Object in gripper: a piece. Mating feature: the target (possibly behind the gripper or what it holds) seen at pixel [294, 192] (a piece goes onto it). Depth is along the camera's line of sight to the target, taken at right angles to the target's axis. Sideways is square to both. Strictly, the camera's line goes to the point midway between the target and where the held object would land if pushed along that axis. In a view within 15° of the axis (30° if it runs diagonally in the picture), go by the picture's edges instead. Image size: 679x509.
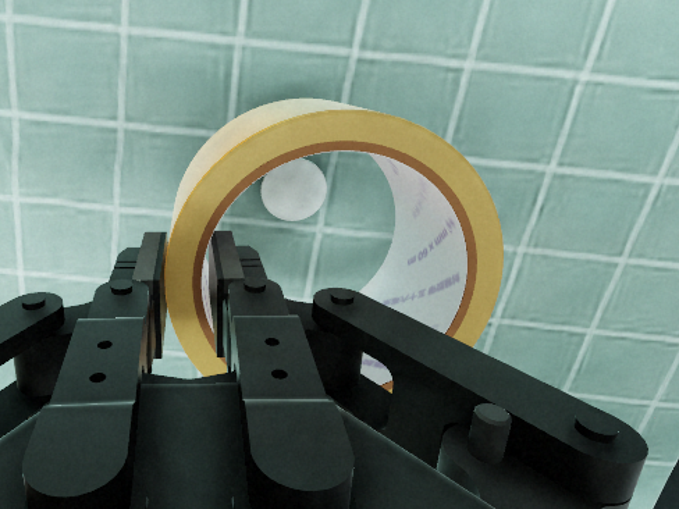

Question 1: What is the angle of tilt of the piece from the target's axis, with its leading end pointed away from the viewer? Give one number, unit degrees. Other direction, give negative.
4

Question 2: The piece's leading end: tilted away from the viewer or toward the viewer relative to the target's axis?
Away

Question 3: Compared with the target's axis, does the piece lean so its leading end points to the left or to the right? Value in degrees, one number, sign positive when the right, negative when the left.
-4

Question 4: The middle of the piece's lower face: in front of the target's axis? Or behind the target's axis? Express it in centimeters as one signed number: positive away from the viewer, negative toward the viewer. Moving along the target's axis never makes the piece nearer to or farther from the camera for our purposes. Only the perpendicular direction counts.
0.1

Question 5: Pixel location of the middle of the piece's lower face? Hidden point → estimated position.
(297, 226)

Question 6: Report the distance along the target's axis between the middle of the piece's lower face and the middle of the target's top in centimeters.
3.4 cm

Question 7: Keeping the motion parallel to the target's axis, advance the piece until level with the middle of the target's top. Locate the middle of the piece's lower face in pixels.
(286, 197)
